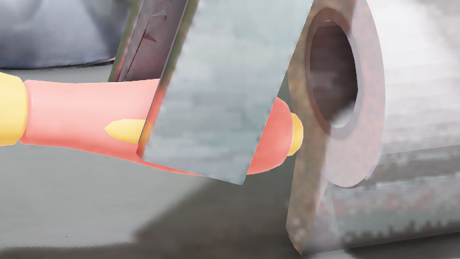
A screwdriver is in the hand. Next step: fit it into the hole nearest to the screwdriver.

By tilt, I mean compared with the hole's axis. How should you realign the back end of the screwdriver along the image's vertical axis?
Tilt it down
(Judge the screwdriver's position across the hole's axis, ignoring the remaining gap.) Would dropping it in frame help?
No
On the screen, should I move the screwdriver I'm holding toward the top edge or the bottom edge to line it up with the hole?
top
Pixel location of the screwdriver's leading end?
(300, 135)
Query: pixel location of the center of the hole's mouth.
(333, 74)
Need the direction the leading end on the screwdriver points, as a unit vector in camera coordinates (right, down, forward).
[0.90, 0.07, 0.42]
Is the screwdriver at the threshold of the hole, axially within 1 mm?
no
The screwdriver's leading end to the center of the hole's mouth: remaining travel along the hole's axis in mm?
9.6 mm
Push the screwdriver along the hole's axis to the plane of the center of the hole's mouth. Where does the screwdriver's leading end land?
(339, 130)
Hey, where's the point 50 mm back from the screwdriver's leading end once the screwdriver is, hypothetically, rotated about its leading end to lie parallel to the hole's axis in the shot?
(81, 161)
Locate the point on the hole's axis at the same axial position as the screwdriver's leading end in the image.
(293, 78)
